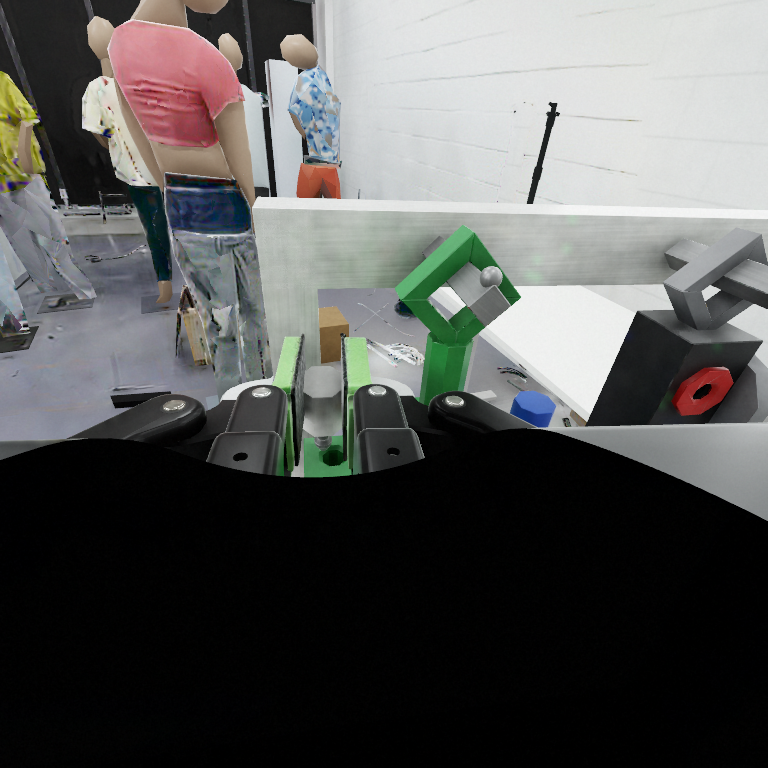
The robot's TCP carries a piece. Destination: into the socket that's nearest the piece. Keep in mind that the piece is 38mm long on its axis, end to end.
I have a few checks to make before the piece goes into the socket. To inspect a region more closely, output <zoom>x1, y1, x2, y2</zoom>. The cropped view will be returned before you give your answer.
<zoom>270, 370, 380, 480</zoom>
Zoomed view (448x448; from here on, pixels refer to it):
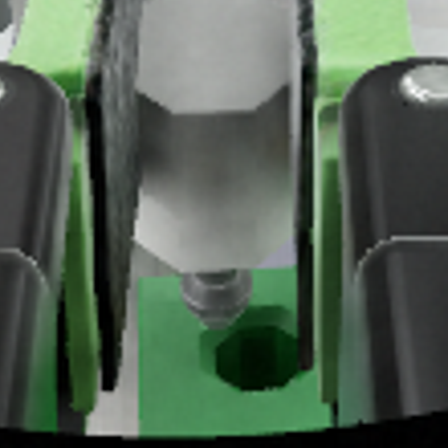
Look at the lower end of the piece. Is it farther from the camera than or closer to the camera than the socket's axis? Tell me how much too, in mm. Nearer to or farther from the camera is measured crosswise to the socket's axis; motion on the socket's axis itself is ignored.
farther, 1.9 mm
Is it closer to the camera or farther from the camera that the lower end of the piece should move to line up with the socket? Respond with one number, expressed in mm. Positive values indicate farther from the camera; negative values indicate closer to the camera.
-1.9
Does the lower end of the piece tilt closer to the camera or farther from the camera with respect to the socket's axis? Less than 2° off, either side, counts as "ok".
farther
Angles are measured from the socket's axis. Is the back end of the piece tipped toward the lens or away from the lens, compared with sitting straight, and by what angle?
Toward the lens, 10°
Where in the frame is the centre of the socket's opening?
x=259, y=347
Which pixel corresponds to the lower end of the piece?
x=217, y=316
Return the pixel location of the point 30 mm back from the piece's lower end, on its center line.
x=212, y=109
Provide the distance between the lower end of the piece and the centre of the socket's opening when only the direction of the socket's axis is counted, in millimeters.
2.8 mm
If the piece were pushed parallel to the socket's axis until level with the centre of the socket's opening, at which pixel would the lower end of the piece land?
x=218, y=336
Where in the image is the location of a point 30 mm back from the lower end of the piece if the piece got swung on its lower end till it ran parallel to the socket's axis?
x=206, y=70
